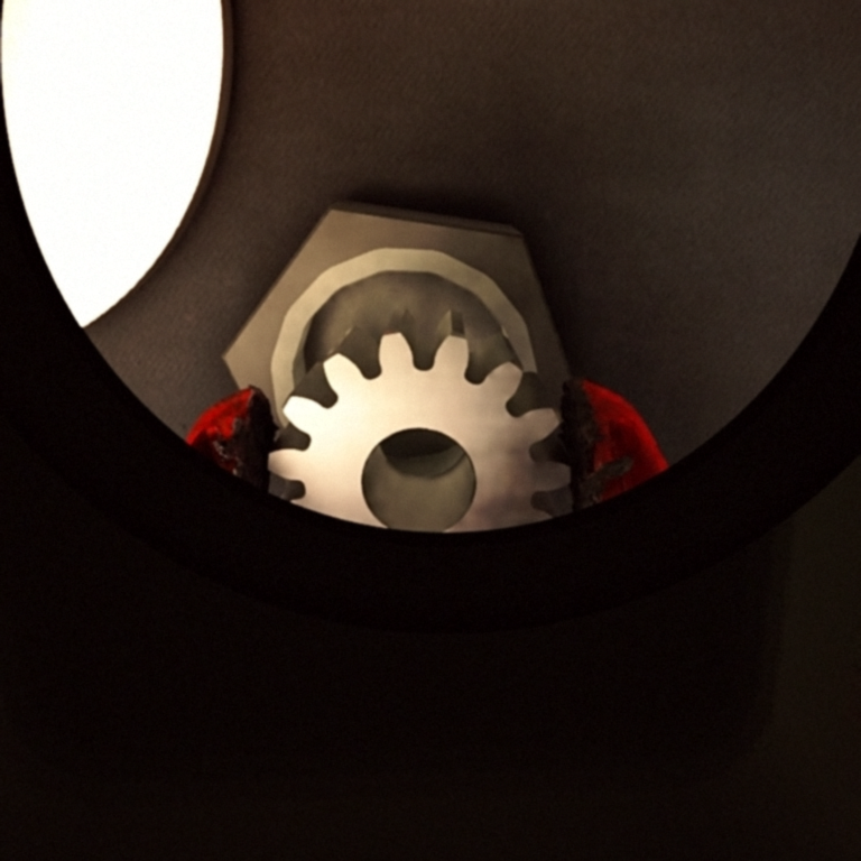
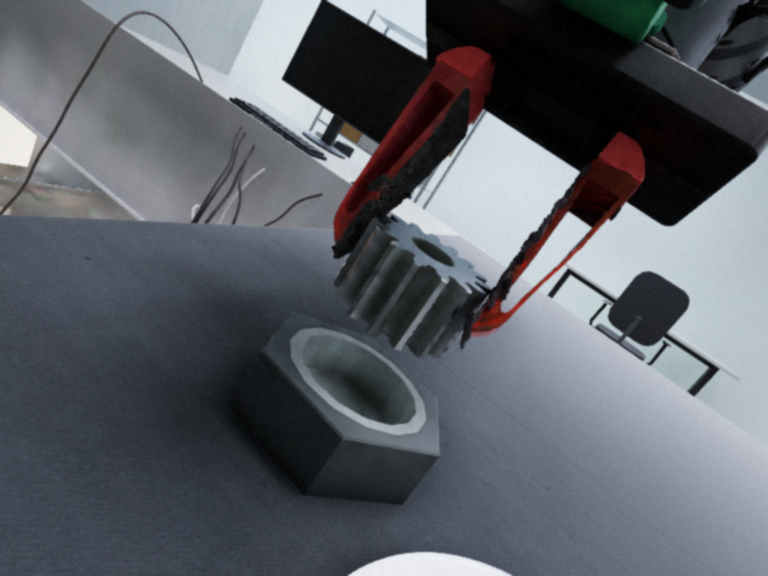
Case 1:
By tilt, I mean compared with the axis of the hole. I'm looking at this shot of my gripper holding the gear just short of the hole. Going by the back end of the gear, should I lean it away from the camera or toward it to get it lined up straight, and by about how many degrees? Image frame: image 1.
Away from the camera, 4°

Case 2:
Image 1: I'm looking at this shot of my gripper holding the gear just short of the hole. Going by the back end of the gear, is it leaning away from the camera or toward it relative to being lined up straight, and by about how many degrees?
Toward the camera, 4°

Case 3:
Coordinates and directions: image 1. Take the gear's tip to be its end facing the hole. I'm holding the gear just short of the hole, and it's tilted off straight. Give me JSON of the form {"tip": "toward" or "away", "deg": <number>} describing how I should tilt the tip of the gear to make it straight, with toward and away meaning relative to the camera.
{"tip": "toward", "deg": 4}

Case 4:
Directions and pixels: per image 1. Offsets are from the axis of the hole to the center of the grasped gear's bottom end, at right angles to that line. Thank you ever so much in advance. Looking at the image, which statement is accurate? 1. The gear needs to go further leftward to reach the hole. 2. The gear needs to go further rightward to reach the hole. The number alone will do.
1

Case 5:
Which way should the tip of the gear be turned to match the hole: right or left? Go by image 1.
Left

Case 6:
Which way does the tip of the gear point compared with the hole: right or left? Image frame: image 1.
Right

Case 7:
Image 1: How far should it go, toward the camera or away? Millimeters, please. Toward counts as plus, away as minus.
+2.3 mm
